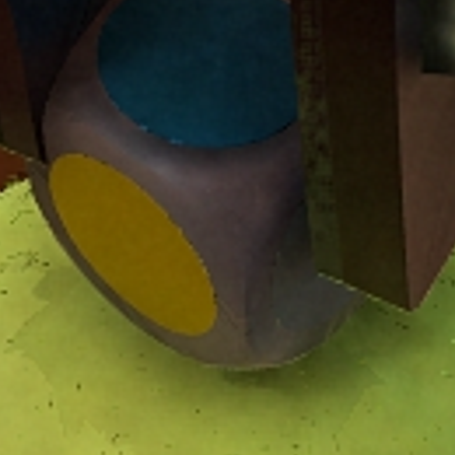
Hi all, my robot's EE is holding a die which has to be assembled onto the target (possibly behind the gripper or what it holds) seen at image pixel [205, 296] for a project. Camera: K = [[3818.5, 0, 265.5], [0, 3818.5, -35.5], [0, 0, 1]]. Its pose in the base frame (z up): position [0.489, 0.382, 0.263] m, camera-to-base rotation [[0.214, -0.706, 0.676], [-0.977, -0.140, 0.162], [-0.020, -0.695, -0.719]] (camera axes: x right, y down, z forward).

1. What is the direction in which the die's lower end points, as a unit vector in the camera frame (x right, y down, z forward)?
[0.03, 0.68, 0.73]
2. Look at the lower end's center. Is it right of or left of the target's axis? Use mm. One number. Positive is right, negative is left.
+2.3
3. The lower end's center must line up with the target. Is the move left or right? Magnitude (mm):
2.3 mm left
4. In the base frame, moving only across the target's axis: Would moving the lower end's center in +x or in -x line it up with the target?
-x
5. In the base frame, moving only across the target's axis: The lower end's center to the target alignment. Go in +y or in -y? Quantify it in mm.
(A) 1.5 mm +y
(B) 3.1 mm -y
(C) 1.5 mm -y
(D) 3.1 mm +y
A
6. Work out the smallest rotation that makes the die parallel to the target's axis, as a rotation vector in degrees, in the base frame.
[0, 1, 0]
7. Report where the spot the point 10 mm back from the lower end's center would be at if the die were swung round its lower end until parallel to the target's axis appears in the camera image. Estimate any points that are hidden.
(233, 152)
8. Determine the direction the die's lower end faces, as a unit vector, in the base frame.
[0.02, 0.00, -1.00]
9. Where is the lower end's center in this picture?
(237, 251)
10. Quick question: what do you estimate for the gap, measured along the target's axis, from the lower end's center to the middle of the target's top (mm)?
1.1
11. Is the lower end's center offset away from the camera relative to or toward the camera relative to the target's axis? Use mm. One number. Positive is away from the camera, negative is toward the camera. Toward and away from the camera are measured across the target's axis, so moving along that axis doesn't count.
+2.9
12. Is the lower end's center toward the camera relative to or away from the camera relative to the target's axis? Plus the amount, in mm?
2.9 mm away
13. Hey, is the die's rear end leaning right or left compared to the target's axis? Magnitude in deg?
0°
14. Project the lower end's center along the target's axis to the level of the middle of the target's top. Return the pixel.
(238, 261)
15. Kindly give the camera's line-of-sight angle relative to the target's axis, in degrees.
39
